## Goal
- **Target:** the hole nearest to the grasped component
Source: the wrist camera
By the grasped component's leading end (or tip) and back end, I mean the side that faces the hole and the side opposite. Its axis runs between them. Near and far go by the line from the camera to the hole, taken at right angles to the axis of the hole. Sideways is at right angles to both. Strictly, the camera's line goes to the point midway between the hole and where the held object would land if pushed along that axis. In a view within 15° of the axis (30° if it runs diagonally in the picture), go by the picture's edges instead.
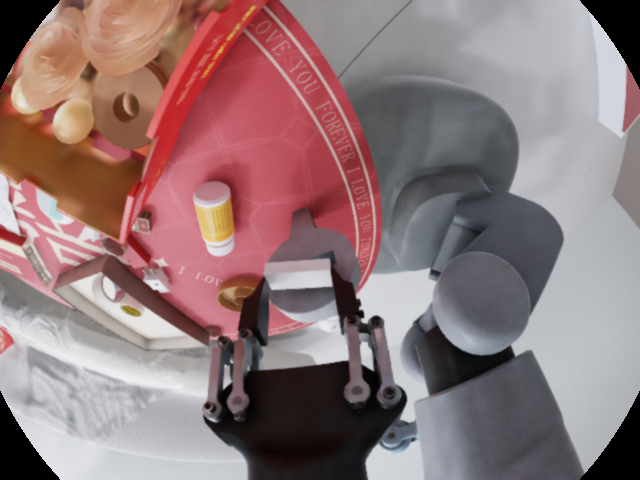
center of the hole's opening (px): (305, 266)
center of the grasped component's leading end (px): (301, 283)
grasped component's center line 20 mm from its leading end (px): (296, 267)
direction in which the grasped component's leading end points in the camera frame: [0.12, 0.69, 0.71]
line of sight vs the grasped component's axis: 35.9°
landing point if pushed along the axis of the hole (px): (305, 286)
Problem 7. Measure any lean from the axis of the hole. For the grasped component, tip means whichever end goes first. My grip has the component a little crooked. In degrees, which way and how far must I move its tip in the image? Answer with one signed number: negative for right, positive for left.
-13.7°
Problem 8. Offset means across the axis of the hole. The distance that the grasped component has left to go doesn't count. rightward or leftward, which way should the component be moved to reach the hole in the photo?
rightward
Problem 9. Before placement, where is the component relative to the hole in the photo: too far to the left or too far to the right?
It's too far to the left.
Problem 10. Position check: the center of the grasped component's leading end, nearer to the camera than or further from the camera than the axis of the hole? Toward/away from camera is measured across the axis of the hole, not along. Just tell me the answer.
nearer
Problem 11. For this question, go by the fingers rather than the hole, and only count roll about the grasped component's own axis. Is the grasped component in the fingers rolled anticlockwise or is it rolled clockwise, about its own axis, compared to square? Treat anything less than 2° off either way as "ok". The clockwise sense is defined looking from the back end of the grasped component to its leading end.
clockwise
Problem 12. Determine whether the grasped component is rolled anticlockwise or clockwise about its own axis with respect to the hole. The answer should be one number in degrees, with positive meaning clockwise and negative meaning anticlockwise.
7.1
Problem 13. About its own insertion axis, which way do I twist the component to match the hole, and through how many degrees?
Counterclockwise, through 7.1 degrees.
